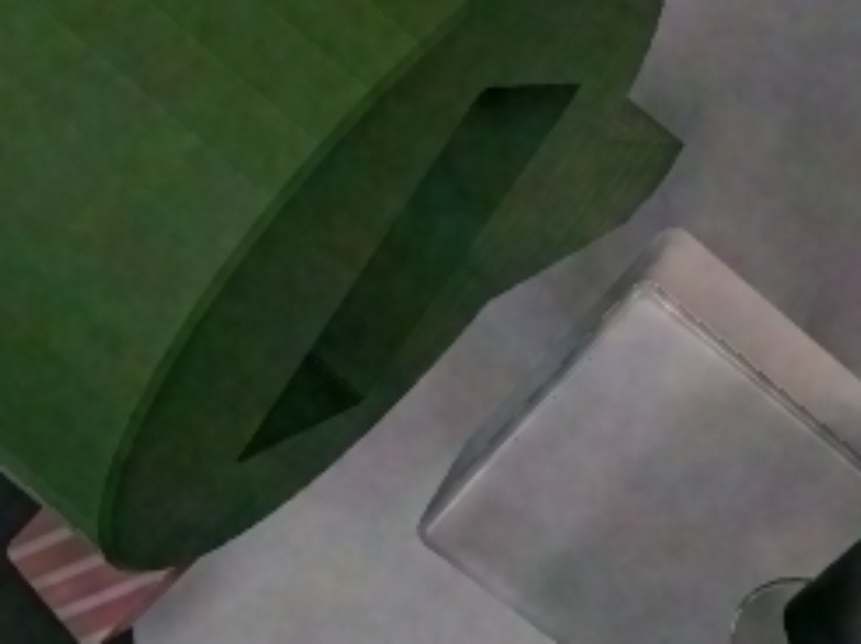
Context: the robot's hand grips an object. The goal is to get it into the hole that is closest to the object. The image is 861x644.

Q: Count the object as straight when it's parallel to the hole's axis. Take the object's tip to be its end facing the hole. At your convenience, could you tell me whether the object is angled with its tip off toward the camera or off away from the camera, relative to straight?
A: Toward
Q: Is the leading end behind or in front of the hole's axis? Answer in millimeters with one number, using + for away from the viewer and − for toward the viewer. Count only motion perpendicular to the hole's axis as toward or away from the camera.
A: 16.3
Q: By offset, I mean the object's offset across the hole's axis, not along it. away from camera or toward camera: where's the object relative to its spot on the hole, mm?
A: away from camera, 16.3 mm
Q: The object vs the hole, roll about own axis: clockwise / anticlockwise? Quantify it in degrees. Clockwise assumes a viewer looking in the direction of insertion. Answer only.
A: anticlockwise, 1 degree
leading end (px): (539, 370)
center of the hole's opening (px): (414, 267)
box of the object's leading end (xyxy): [406, 213, 667, 534]
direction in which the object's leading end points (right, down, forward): [-0.76, -0.63, -0.19]
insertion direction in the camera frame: [-0.77, -0.64, 0.04]
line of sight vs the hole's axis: 76 degrees
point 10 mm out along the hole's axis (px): (493, 334)
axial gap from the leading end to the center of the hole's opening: 13.4 mm
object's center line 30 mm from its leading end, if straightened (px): (753, 550)
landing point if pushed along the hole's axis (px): (444, 291)
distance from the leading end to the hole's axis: 16.3 mm
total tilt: 13 degrees
